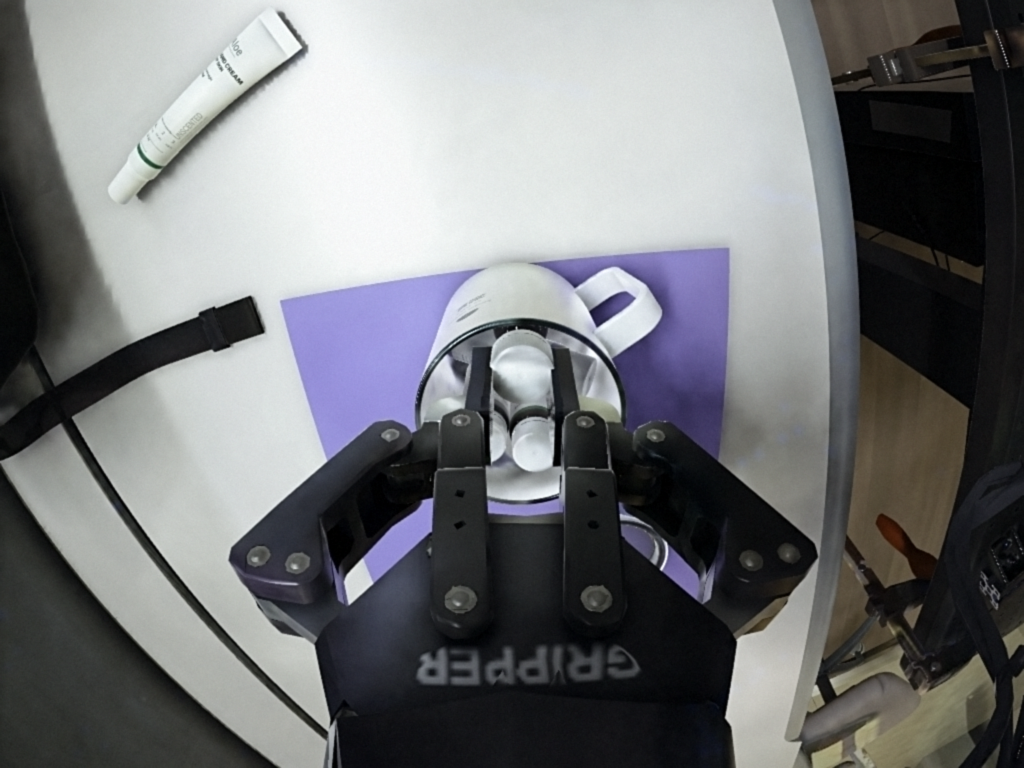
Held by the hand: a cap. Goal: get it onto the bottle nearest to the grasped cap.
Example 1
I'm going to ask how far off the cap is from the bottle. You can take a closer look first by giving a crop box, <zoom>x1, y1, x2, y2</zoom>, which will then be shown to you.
<zoom>440, 280, 600, 440</zoom>
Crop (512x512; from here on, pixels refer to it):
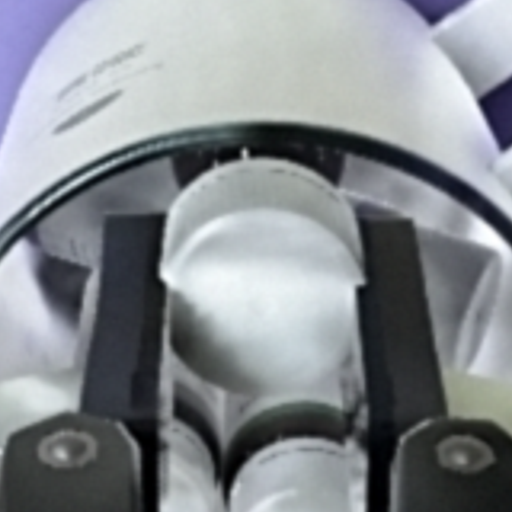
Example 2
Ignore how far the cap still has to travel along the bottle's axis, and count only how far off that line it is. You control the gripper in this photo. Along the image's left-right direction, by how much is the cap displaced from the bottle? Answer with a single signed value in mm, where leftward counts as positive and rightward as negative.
+1 mm
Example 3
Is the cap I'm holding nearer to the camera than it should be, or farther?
It's nearer than it should be.
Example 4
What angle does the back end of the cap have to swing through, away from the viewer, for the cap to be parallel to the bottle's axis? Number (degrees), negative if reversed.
-1
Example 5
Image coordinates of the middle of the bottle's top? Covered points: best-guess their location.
(261, 176)
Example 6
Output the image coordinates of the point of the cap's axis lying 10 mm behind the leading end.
(262, 291)
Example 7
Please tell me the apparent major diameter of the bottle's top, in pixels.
127 px
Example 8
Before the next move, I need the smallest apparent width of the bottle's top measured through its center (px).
117 px
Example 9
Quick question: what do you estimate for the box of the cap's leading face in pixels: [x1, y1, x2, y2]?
[159, 157, 361, 342]
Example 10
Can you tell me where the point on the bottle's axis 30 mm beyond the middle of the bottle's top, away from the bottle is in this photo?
(268, 270)
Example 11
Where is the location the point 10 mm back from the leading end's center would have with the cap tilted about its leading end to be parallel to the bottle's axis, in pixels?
(263, 290)
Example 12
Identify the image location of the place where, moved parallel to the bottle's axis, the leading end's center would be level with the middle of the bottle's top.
(253, 143)
